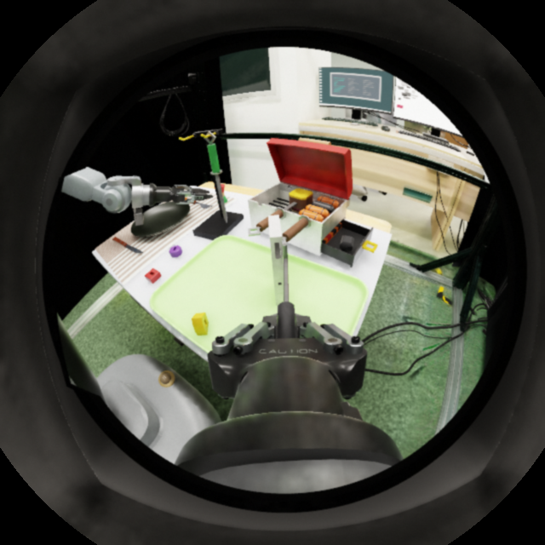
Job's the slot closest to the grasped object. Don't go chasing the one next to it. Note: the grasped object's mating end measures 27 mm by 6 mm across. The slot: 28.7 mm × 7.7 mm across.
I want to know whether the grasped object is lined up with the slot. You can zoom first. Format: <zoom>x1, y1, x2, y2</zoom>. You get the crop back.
<zoom>240, 230, 340, 330</zoom>
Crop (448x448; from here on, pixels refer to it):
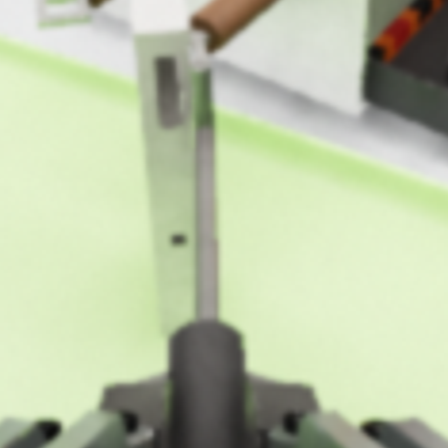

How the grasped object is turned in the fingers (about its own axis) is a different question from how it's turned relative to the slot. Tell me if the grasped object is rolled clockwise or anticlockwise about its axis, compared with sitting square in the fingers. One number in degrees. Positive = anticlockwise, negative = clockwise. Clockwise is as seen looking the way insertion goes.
+4

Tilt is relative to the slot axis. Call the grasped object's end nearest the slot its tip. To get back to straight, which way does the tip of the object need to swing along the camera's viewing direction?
Toward the camera

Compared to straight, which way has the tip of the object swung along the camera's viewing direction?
Away from the camera

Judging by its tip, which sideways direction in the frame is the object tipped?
Right

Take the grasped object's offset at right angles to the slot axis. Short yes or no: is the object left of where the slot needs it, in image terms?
No

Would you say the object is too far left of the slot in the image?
No

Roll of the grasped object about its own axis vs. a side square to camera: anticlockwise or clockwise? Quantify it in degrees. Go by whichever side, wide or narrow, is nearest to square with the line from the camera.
3° anticlockwise
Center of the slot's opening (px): [169, 93]
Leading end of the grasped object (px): [203, 96]
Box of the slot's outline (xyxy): [154, 55, 183, 128]
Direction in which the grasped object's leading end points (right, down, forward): [0.04, -0.64, 0.77]
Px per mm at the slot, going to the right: 3.3
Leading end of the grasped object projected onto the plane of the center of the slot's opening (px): [202, 90]
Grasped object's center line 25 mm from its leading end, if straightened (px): [211, 151]
